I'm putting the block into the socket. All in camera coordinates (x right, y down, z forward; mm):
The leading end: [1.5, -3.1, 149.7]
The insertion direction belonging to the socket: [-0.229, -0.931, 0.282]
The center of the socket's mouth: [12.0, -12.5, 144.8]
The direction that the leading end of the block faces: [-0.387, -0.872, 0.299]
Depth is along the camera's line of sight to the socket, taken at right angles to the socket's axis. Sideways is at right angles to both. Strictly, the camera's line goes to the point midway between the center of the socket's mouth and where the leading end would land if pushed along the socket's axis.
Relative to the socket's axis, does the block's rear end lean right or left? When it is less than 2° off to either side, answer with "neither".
right

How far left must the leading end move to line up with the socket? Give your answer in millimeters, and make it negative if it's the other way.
-13

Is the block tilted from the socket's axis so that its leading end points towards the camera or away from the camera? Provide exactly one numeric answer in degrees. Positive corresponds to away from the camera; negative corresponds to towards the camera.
1

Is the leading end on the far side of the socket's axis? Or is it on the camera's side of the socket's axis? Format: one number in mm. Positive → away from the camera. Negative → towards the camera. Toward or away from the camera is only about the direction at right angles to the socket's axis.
6
